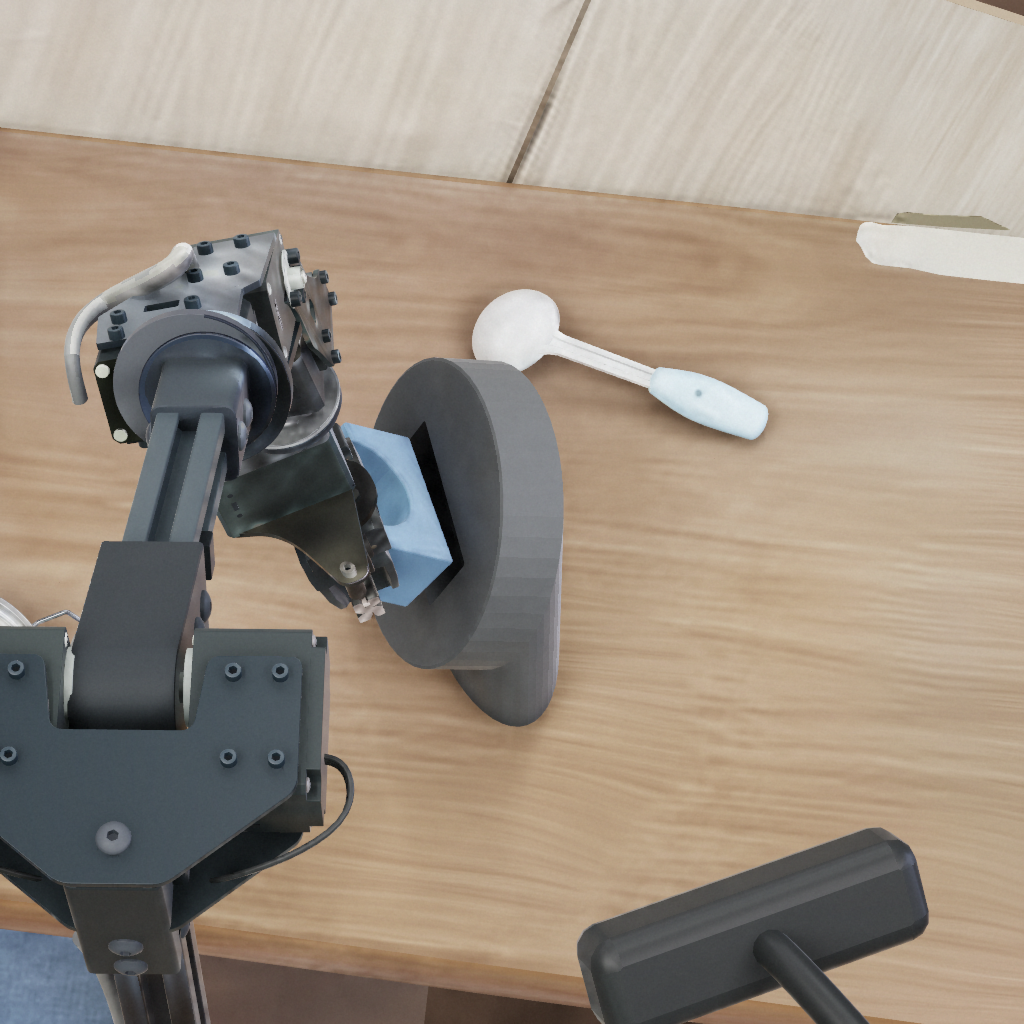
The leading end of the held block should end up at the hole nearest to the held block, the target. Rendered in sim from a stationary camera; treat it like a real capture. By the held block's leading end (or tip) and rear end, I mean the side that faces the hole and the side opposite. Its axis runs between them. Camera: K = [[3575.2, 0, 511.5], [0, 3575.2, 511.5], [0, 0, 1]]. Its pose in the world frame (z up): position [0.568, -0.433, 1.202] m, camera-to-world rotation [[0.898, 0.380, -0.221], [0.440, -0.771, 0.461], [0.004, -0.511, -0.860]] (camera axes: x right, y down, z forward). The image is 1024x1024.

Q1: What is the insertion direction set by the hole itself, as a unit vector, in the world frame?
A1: [0.69, 0.58, -0.42]
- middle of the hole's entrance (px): [427, 513]
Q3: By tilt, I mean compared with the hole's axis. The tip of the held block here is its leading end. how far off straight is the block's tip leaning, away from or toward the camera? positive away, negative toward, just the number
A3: +11°
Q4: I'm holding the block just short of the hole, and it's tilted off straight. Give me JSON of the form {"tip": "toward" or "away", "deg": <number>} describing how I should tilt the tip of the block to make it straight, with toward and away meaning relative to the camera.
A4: {"tip": "toward", "deg": 11}
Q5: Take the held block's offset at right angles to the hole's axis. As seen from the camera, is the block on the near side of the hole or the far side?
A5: near
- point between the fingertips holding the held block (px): [359, 562]
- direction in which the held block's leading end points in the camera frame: [0.75, 0.23, 0.63]
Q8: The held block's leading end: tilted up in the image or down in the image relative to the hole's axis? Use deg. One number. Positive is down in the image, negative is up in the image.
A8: 12
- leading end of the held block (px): [408, 521]
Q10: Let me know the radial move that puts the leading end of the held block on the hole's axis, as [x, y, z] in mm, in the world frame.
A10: [-2.8, 3.3, -0.1]
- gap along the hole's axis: 9.1 mm
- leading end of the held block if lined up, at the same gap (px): [405, 512]
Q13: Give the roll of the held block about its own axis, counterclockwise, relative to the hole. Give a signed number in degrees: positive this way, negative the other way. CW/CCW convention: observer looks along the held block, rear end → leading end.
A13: 8
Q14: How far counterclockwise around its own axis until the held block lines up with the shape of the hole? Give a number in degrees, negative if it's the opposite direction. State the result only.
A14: -8
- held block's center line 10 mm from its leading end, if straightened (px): [384, 521]
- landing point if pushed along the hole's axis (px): [429, 522]
